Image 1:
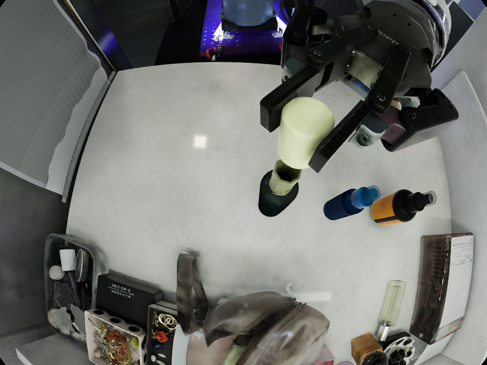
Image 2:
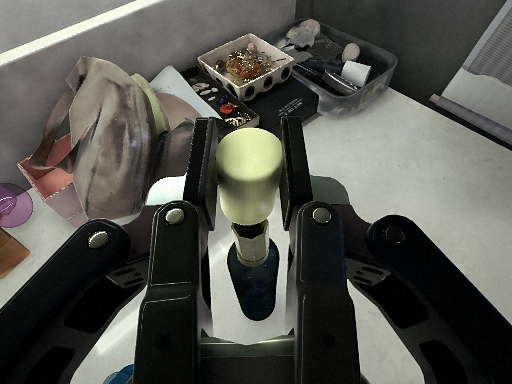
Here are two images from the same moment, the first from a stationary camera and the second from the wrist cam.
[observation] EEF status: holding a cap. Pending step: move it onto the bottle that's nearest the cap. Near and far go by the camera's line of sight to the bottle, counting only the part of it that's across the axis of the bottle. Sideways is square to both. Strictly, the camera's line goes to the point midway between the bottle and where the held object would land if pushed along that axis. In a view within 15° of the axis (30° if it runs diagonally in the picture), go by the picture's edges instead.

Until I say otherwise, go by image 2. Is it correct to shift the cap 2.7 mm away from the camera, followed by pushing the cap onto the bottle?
No. Tilt the cap's top 4° left and 2° away from the camera, pivoting on its lower end. Then make that move, and slide it straight on.
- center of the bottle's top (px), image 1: (288, 169)
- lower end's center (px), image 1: (298, 150)
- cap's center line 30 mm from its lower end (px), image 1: (309, 121)
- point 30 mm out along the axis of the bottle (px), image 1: (297, 153)
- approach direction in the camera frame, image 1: [0.02, 0.26, 0.97]
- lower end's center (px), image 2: (248, 201)
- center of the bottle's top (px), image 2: (249, 224)
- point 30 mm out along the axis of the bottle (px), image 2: (245, 194)
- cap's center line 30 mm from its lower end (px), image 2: (247, 161)
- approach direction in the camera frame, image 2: [0.05, 0.55, 0.83]
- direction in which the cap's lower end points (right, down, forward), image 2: [-0.02, 0.52, 0.85]
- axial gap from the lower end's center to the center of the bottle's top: 27.9 mm
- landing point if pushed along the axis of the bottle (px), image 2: (251, 228)
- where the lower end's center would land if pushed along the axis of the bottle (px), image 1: (289, 166)
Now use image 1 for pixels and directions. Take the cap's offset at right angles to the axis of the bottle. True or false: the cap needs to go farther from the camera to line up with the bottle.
False
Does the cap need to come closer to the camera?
Yes.
